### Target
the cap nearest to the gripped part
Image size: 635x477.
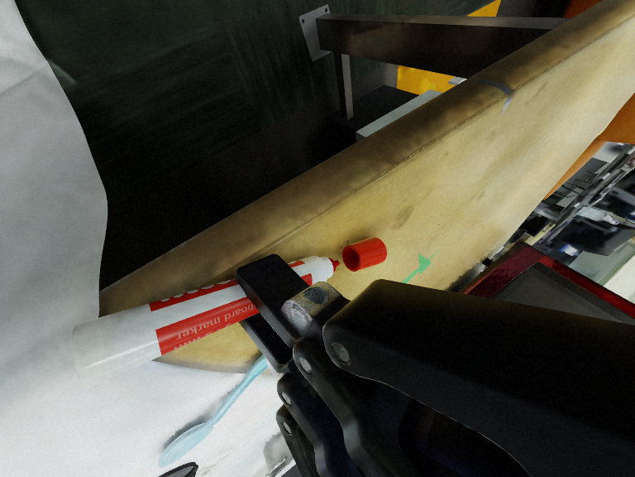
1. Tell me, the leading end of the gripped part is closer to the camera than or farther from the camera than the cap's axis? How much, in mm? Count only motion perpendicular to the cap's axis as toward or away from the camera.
4.2 mm farther
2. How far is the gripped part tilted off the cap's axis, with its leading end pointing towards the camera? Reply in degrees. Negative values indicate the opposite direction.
-6.7
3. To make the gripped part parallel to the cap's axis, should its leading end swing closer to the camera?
Yes
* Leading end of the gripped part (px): (337, 262)
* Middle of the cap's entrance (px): (350, 258)
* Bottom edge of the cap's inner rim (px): (354, 269)
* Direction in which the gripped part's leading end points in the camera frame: [0.75, -0.18, 0.64]
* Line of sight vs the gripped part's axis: 47.1°
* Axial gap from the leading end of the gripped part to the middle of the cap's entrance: 7.3 mm
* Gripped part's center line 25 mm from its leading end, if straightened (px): (302, 274)
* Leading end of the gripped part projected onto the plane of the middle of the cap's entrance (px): (346, 259)
